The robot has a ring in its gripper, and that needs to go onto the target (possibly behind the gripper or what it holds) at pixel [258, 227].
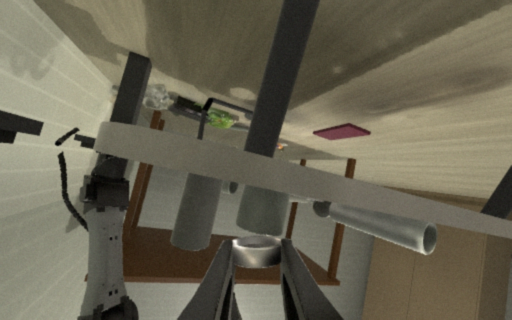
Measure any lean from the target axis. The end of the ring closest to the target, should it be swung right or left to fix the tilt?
It should be swung right.
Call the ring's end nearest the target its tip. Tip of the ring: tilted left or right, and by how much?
Left by 13°
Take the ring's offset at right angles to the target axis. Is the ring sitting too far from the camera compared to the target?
No
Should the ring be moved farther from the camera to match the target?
Yes
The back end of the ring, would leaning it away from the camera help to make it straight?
Yes
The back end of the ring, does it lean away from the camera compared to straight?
No
